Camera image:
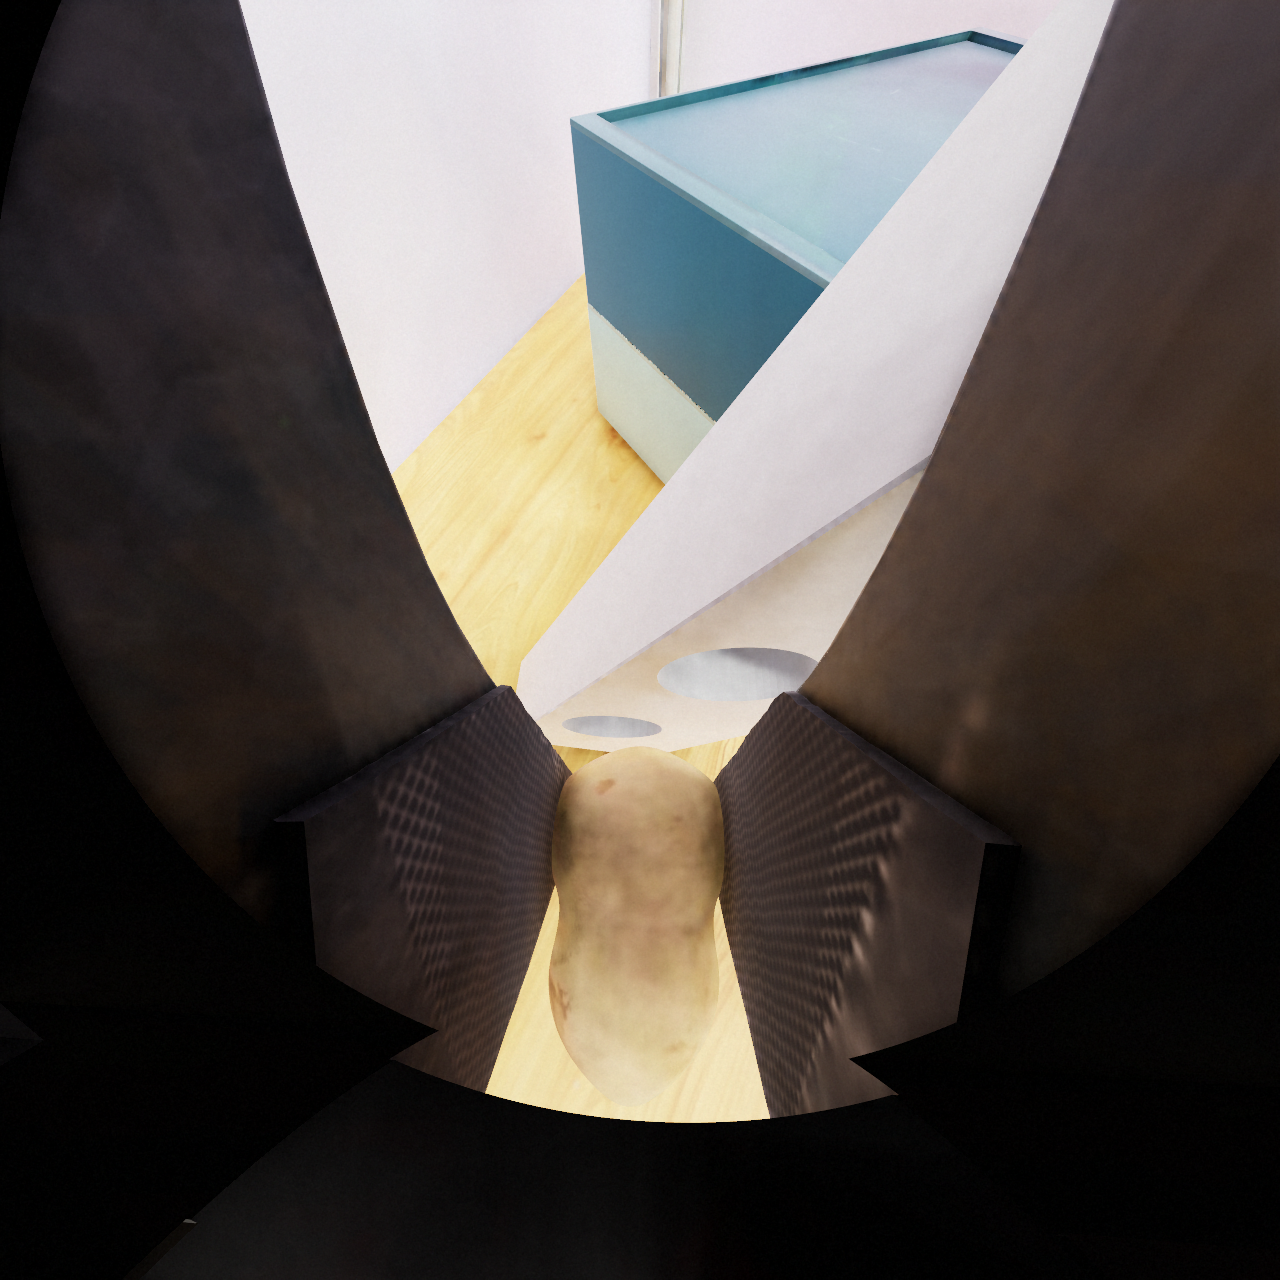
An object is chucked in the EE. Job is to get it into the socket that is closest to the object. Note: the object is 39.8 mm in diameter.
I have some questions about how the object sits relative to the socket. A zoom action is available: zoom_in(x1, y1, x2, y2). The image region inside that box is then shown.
zoom_in(270, 470, 1050, 1250)
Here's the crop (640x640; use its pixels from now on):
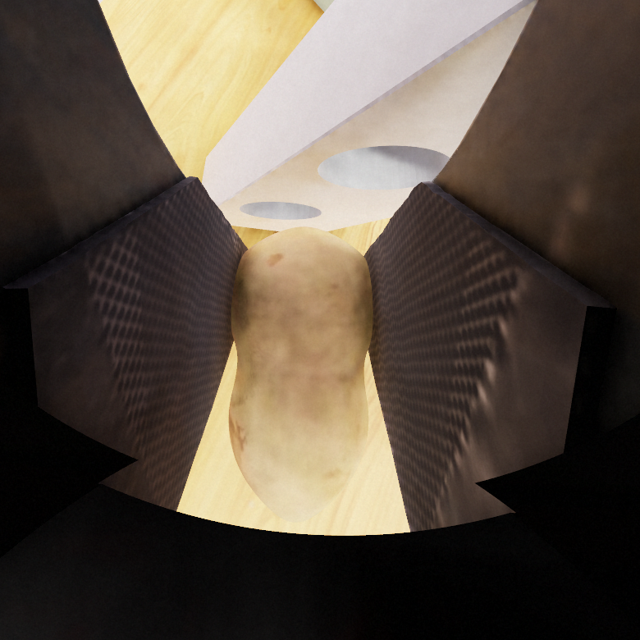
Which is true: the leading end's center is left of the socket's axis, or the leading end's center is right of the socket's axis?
left
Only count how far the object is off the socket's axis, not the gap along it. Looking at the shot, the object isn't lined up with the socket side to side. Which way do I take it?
Right
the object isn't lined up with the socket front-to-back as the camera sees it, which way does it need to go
back, away from the camera
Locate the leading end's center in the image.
(306, 227)
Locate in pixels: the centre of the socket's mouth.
(382, 171)
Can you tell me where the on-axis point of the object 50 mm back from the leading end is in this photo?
(296, 458)
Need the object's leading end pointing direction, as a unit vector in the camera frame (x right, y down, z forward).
[0.04, -0.91, 0.42]
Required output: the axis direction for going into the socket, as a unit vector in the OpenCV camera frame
[0.04, -0.91, 0.42]
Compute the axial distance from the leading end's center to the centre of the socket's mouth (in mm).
18.4 mm
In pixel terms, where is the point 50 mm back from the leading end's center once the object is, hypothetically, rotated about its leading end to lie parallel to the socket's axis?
(298, 457)
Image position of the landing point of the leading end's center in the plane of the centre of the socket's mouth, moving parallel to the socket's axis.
(308, 166)
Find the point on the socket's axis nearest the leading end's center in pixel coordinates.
(386, 231)
